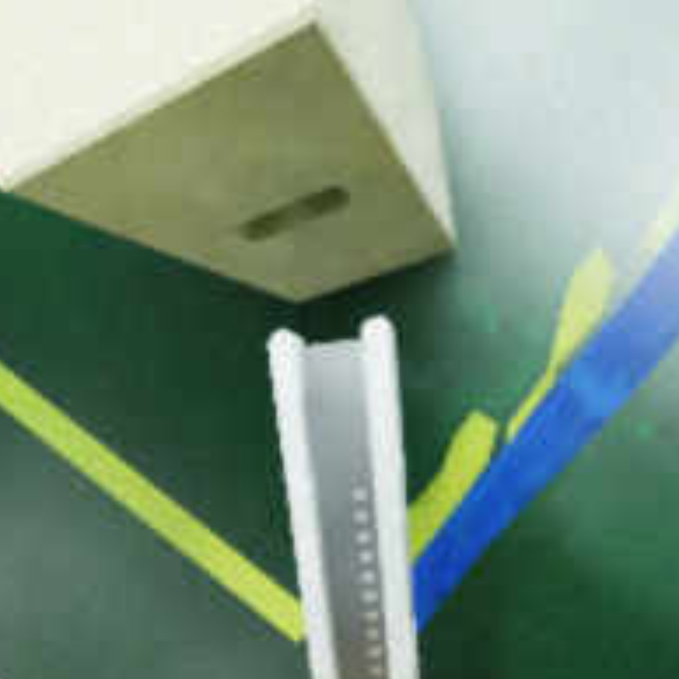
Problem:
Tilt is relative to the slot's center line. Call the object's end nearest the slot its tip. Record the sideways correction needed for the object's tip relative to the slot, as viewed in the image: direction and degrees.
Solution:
Left, 7°
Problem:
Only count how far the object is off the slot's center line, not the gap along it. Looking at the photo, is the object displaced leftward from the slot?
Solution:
No
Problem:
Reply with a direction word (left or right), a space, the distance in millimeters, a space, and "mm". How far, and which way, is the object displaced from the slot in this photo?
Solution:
right 2 mm
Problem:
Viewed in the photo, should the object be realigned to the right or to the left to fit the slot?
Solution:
Left
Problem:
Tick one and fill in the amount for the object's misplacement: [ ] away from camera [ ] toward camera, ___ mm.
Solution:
Toward camera, 11 mm
